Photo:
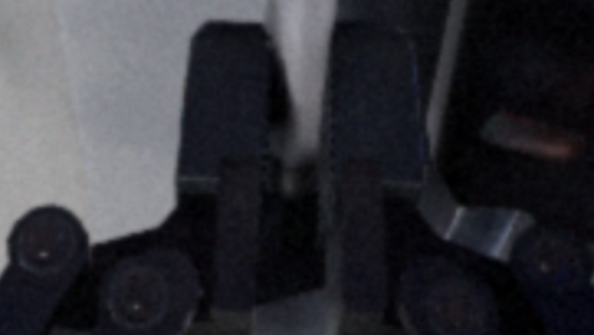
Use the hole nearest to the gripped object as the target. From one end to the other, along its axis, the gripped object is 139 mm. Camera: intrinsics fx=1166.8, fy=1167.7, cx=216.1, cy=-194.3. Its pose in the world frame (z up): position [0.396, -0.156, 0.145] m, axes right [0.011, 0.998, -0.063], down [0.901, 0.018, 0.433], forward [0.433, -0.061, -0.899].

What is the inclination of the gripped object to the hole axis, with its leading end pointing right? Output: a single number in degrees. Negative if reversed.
-1

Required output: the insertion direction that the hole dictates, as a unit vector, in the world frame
[0.93, 0.00, -0.36]

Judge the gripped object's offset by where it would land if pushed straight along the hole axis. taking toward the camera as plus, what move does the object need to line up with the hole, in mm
+3.1 mm

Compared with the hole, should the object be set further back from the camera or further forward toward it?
Further forward

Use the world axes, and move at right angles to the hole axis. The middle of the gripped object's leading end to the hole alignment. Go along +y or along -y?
+y

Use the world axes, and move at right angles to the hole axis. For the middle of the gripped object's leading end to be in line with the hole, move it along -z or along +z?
+z

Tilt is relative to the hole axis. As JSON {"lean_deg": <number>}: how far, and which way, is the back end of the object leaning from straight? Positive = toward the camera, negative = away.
{"lean_deg": -8}

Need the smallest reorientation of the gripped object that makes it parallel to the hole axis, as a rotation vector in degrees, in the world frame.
[0, 8, 1]

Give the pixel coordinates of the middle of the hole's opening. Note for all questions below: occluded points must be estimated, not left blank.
[300, 224]

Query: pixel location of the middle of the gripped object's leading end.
[289, 178]

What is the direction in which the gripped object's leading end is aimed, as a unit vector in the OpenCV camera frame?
[0.01, 0.78, 0.63]

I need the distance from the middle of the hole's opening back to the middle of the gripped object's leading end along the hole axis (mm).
6.3

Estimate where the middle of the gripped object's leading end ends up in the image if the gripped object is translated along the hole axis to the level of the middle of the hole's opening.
[289, 200]
